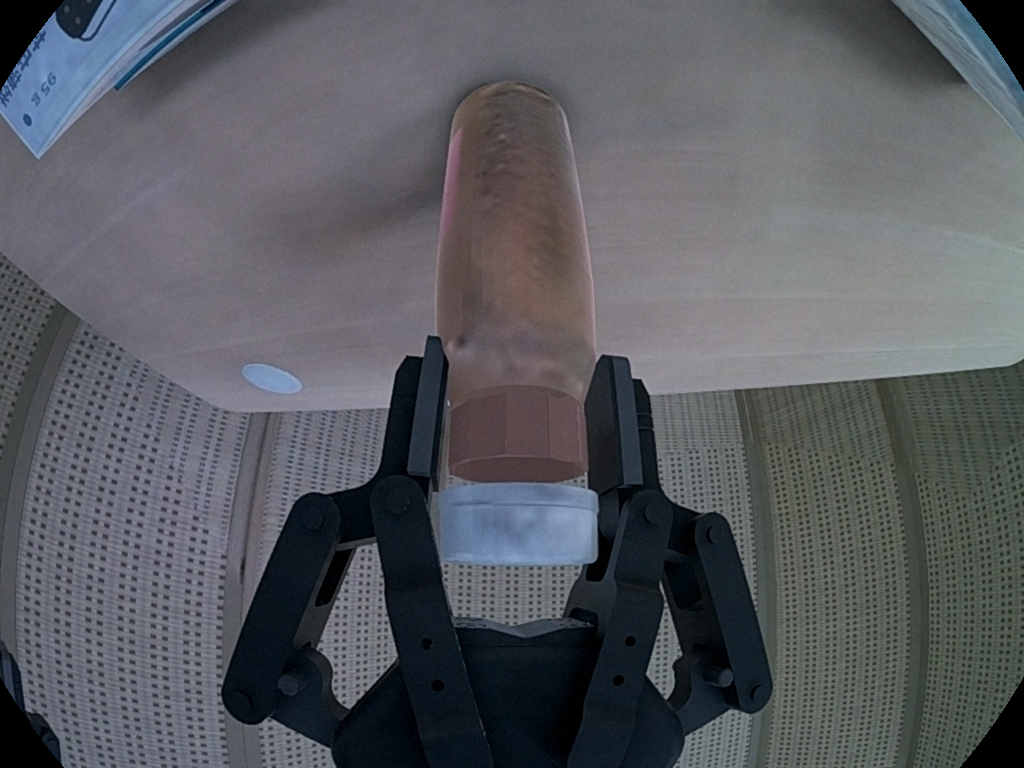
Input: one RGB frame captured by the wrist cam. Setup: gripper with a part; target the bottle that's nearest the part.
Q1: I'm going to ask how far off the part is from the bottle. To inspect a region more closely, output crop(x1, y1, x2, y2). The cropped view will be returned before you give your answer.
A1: crop(340, 340, 640, 640)
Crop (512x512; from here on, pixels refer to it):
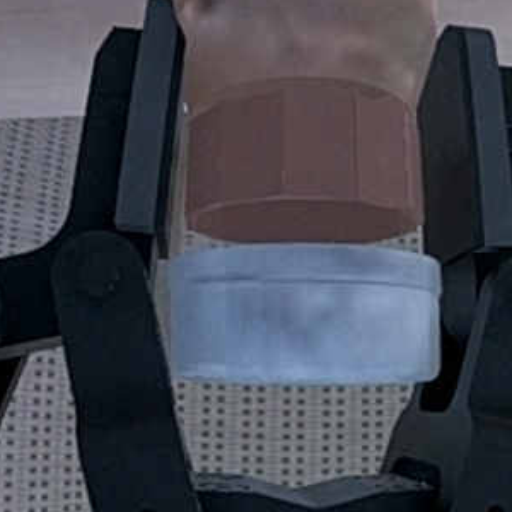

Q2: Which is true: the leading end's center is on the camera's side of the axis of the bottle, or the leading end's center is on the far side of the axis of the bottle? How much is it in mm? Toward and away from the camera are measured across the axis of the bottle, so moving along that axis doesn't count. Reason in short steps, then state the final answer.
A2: Leading end at (304, 269), bottle at (302, 228)
Gap along the axis ≈ 5.2 mm
Pushed straight on, it lands at (304, 236)
Its miss has a component of 8.1 px away from the camera
Scale that way ≈ 1.42 px/mm
Offset = 8.1 / 1.42 = 5.7 mm
So: far side, 5.7 mm

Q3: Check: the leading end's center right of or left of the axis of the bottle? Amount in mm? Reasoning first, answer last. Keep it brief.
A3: Leading end at (304, 269), bottle at (302, 228)
Gap along the axis ≈ 5.2 mm
Pushed straight on, it lands at (304, 236)
Its miss has a component of 1.9 px right
Scale that way ≈ 6.7 px/mm
Offset = 1.9 / 6.7 = 0.3 mm
So: right, 0.3 mm
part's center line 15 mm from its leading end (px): (303, 367)
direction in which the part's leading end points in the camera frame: [0.01, -0.90, 0.43]
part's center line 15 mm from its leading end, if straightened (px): (302, 367)
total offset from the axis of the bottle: 5.7 mm
